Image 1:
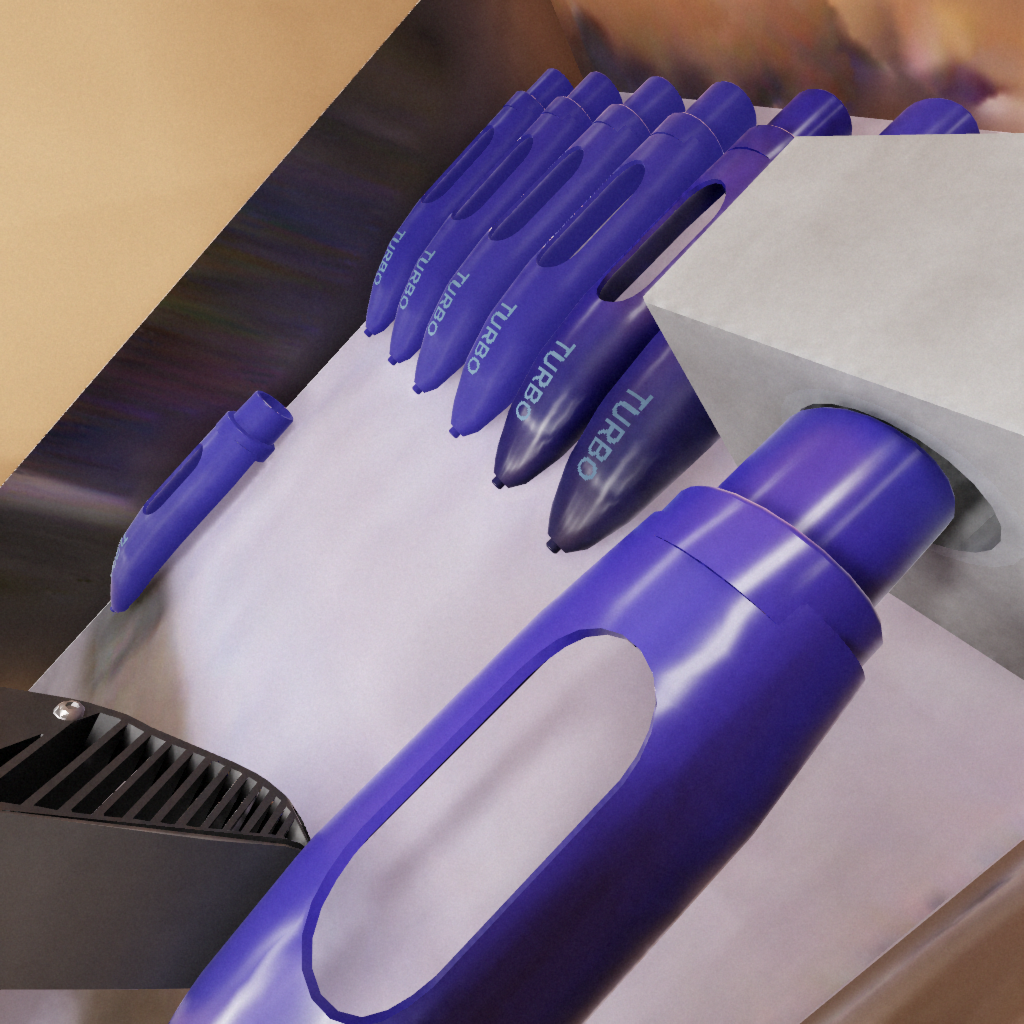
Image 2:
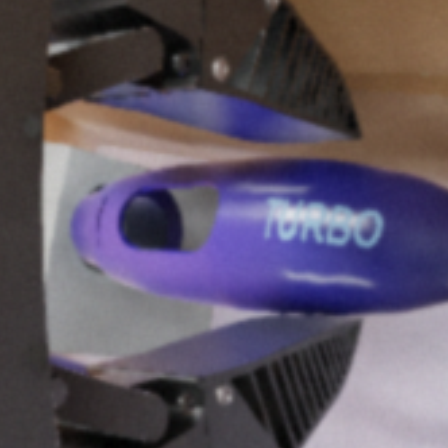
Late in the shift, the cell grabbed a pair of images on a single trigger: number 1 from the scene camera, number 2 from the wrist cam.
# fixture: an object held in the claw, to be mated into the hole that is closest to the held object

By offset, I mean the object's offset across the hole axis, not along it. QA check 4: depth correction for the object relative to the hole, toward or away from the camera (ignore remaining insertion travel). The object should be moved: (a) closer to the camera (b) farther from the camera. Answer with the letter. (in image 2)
b

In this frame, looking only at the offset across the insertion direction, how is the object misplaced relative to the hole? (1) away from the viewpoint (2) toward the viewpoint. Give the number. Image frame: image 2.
2

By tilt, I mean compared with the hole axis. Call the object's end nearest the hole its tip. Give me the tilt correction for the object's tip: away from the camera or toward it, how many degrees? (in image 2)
Toward the camera, 6°

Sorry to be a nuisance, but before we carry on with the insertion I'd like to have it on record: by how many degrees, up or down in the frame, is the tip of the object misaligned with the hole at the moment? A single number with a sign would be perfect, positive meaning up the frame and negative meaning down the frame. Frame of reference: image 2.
-5°
